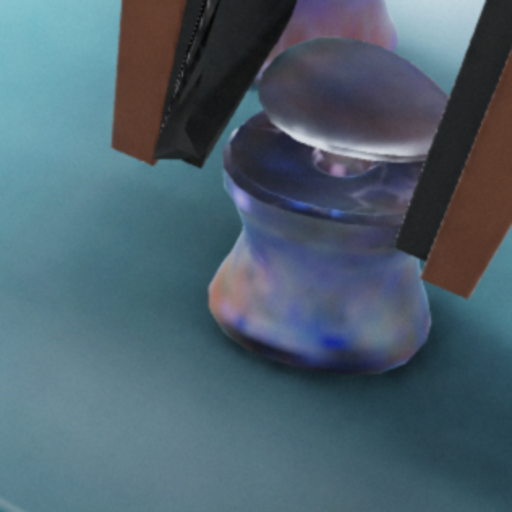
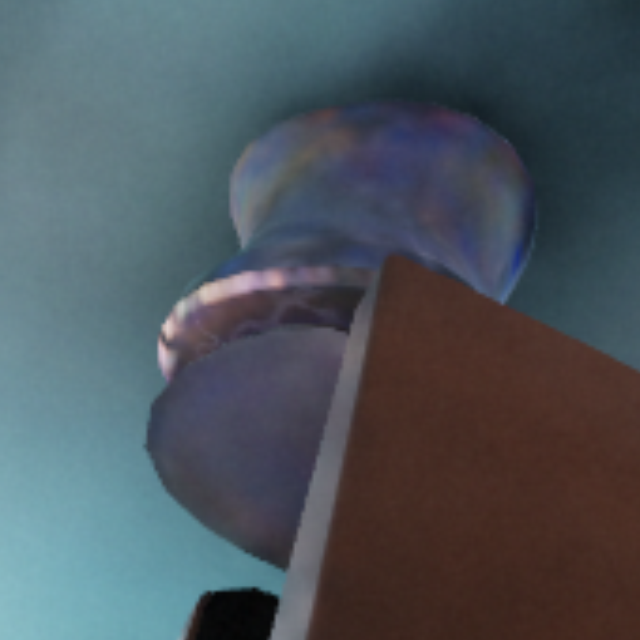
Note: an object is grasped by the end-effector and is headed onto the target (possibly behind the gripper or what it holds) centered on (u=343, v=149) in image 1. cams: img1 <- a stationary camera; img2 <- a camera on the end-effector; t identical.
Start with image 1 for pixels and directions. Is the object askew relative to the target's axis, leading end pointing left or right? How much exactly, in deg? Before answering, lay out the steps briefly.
Leading end at (356, 104)
10 mm back along its center line: (386, 16)
If it were straight, that would be at (369, 15)
The difference has a component of 17.0 px right
At about 10.94 px/mm, that's 17.0 / 10.94 = 1.6 mm
Its tail end leans asin(1.6 / 10) = 9° that way, so its leading end points left
So: left, 9°
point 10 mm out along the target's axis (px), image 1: (355, 64)
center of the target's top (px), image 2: (330, 403)
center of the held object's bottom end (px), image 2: (310, 455)
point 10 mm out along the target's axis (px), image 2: (294, 518)
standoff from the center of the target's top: 5.4 mm
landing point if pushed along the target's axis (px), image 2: (329, 395)
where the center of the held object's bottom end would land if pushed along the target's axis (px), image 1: (350, 148)

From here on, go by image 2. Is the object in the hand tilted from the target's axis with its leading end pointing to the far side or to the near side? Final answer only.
far side

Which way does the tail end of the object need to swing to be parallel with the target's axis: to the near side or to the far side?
far side
